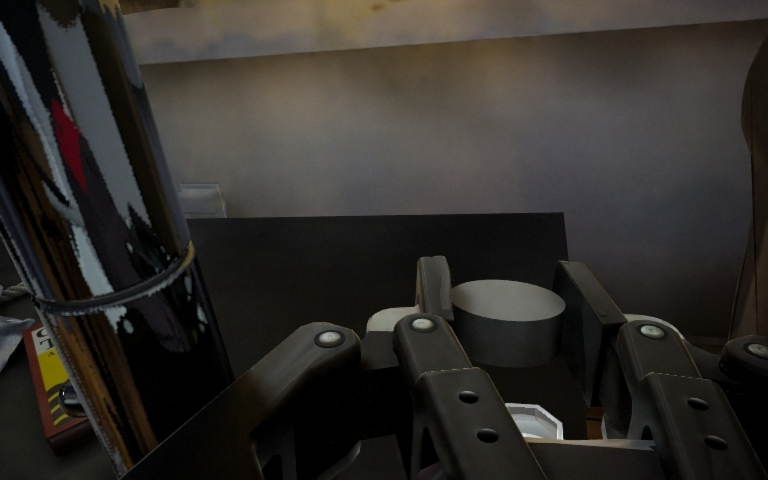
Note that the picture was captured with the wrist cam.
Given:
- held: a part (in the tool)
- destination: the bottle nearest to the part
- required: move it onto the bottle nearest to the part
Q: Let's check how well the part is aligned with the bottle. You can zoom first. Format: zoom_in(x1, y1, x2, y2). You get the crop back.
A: zoom_in(340, 170, 650, 480)
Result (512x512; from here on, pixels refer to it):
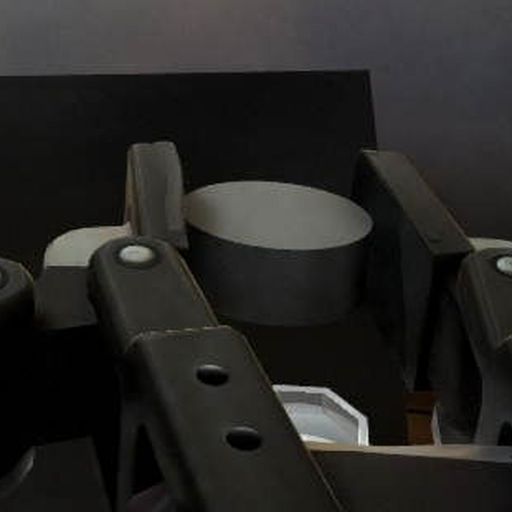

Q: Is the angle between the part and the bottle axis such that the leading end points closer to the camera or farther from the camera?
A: Closer

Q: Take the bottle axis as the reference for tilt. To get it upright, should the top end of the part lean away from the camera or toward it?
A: toward

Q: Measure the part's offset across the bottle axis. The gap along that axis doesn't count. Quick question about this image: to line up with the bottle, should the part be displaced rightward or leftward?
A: It should be displaced rightward.

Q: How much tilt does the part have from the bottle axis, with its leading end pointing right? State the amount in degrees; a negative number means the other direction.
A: -6

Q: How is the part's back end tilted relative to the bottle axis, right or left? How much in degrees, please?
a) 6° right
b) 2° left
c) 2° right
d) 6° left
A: a

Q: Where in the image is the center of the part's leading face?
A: (268, 282)

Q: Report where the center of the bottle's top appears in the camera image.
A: (299, 433)

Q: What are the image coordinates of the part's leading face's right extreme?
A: (364, 292)

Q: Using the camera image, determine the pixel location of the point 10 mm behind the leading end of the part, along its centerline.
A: (273, 224)

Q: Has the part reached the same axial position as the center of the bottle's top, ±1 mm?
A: No

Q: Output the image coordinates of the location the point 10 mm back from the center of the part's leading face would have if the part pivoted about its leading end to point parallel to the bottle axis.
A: (266, 231)

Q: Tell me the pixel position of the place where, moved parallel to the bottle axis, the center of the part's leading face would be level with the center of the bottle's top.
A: (274, 433)
